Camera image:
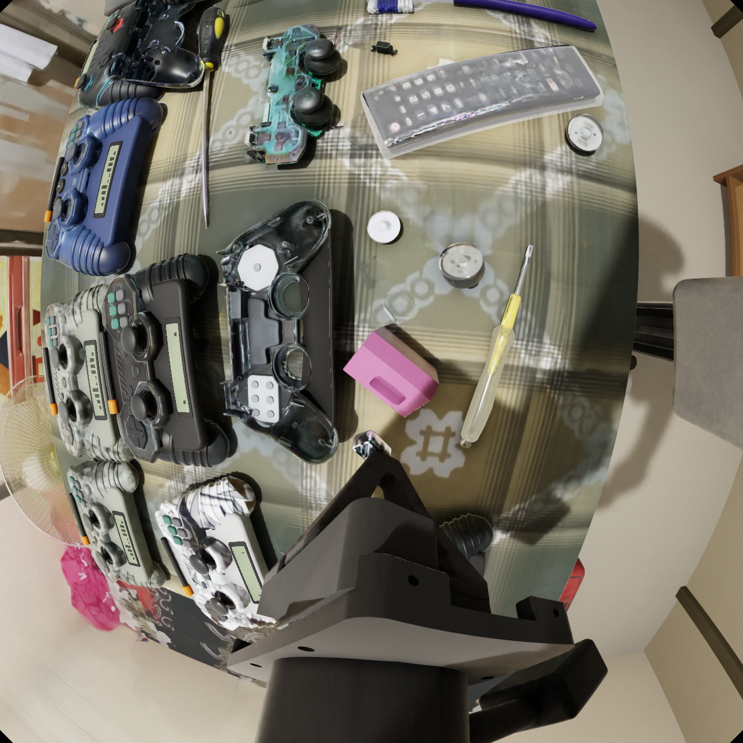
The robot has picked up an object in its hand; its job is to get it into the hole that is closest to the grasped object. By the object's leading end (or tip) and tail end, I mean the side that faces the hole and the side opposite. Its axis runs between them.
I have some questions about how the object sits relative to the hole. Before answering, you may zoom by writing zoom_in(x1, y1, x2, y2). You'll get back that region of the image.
zoom_in(330, 360, 450, 480)
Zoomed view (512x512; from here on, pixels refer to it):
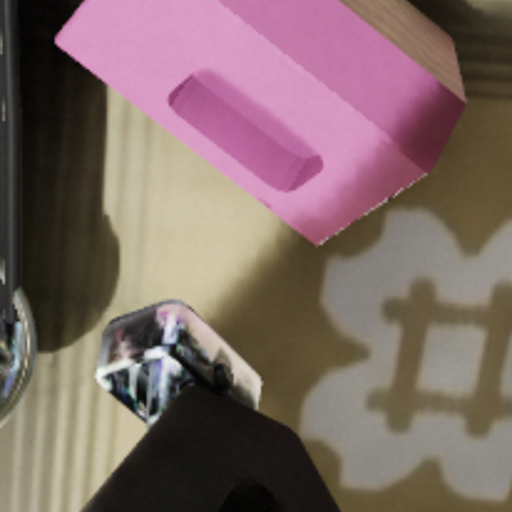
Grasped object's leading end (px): x=183, y=352
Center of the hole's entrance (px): x=245, y=131
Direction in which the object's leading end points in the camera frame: [0.03, -0.67, 0.74]
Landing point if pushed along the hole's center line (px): x=302, y=158

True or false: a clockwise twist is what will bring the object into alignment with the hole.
False

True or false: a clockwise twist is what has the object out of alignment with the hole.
True

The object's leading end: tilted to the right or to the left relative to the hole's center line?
Left

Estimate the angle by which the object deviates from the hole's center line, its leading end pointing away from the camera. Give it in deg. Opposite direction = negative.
15.0

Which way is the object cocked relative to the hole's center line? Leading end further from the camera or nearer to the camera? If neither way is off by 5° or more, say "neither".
Further

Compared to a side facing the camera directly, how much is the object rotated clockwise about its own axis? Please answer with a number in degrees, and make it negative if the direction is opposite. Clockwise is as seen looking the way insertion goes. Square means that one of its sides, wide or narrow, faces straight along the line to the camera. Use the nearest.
-34.5
